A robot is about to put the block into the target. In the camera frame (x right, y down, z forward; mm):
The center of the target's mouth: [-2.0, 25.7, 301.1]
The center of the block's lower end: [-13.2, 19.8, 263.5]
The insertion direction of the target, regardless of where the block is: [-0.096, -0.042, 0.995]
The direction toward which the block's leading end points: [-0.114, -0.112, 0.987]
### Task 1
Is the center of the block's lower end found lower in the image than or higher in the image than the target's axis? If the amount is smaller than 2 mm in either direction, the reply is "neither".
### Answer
higher

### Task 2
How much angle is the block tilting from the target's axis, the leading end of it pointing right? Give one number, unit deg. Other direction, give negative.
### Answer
-1

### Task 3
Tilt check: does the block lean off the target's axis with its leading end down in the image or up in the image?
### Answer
up

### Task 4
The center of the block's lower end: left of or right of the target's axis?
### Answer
left
